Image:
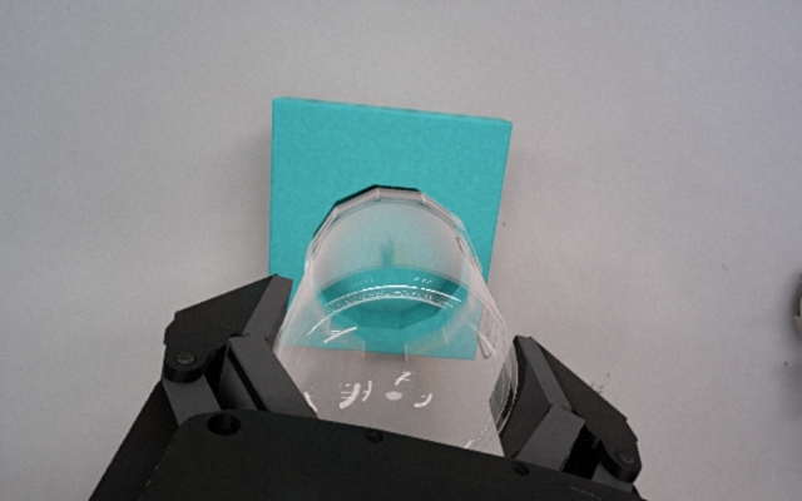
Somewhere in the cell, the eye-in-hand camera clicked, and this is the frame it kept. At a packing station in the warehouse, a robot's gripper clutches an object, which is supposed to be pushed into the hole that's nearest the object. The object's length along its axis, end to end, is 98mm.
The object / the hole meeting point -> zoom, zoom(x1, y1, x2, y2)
zoom(190, 110, 560, 480)
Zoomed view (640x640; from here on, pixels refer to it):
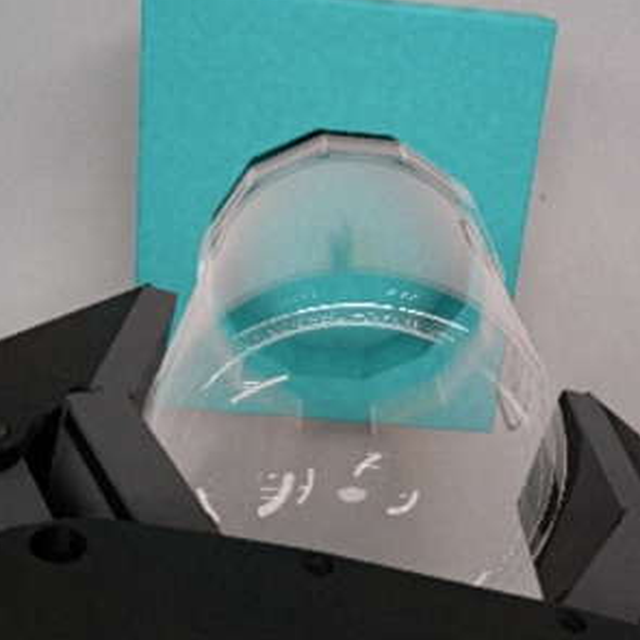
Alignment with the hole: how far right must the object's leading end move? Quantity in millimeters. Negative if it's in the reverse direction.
-2.2
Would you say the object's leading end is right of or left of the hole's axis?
Right
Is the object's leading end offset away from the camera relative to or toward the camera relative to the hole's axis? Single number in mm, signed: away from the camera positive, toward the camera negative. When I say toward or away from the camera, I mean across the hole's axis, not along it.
-3.4
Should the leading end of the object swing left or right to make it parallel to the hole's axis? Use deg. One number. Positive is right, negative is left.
0
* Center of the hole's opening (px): [341, 260]
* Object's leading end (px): [349, 277]
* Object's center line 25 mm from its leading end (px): [349, 314]
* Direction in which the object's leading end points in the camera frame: [-0.02, -0.31, 0.95]
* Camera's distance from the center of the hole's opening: 26.4 cm
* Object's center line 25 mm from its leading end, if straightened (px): [349, 314]
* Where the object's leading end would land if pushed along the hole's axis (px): [349, 249]
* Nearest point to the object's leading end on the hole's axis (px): [340, 289]
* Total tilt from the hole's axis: 0 degrees
